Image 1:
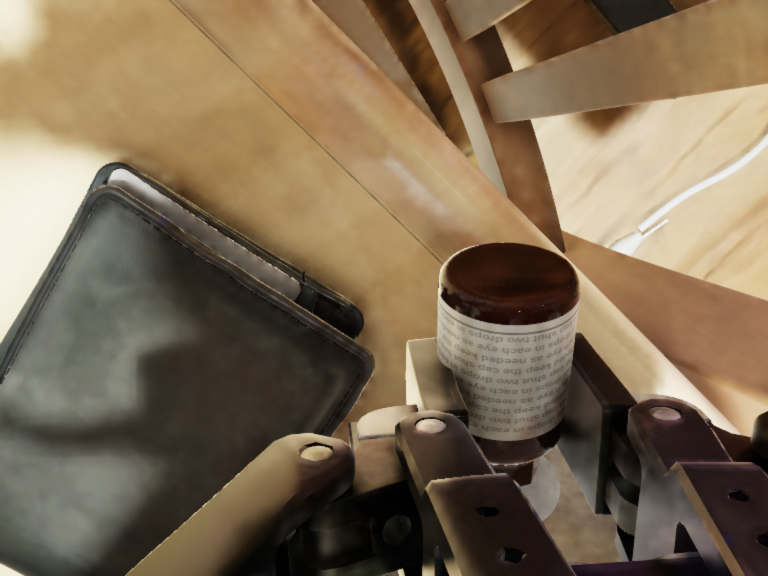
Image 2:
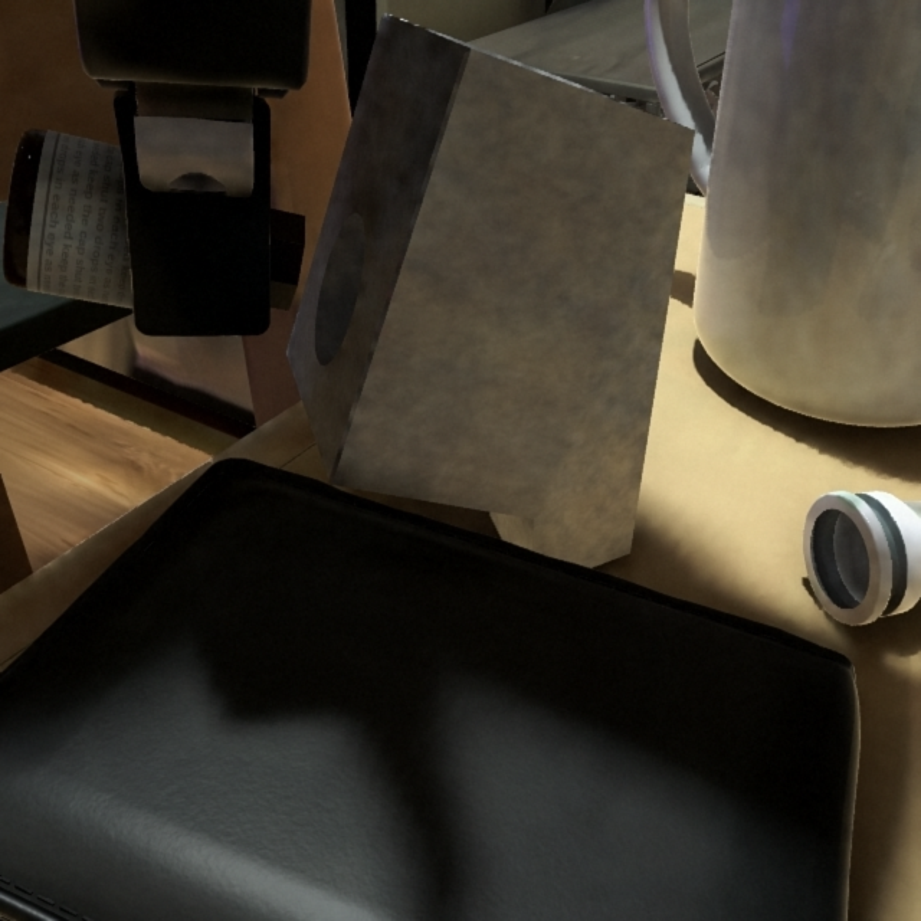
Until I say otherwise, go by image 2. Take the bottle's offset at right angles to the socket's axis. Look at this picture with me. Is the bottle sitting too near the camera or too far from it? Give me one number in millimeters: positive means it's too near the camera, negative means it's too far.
+1.7 mm

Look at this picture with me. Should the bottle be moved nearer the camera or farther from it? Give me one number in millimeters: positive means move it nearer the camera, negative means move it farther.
-1.7 mm

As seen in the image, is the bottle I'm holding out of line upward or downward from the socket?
upward

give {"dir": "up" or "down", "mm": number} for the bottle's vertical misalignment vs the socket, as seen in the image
{"dir": "up", "mm": 2.8}

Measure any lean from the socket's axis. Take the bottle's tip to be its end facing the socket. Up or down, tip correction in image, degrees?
Down 3°
